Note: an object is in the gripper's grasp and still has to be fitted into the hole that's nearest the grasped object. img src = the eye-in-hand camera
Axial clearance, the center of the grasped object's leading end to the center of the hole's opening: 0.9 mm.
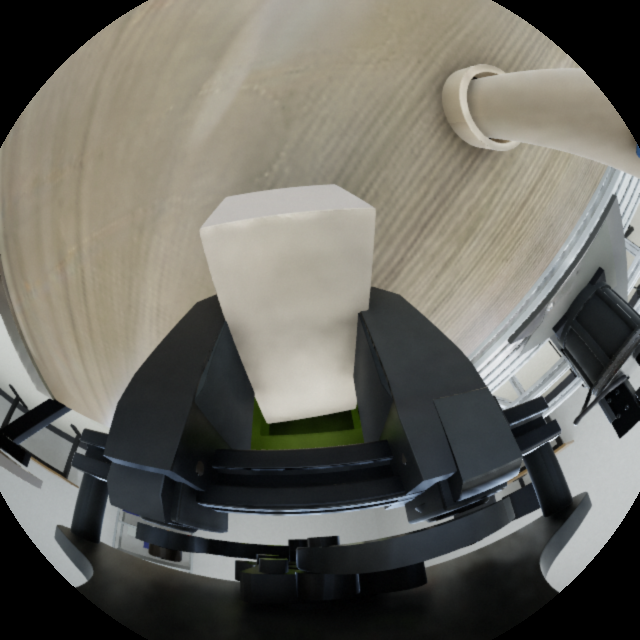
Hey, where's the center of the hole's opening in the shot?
(307, 393)

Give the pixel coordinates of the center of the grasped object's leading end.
(305, 384)

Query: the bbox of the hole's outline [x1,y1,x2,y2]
[260, 357, 361, 435]

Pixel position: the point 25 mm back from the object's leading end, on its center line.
(298, 333)

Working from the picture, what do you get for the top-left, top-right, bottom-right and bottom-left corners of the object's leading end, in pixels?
(263, 361), (336, 350), (356, 410), (267, 425)

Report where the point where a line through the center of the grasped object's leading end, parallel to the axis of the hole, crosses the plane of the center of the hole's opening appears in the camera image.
(305, 386)

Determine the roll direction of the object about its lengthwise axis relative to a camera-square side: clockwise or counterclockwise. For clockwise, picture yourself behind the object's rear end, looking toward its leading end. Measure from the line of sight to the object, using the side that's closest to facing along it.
Counterclockwise

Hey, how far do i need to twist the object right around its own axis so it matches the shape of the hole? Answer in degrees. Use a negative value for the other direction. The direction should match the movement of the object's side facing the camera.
-6

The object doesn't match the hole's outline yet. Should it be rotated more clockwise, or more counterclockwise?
It should be rotated more clockwise.

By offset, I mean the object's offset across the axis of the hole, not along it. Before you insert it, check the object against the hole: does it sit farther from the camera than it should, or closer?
Farther

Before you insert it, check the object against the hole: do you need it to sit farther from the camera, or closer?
Closer

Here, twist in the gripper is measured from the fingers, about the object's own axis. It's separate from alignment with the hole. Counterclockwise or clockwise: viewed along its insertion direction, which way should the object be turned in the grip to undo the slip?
It should be turned clockwise in the grip.

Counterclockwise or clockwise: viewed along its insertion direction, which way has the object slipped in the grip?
It has slipped counterclockwise in the grip.
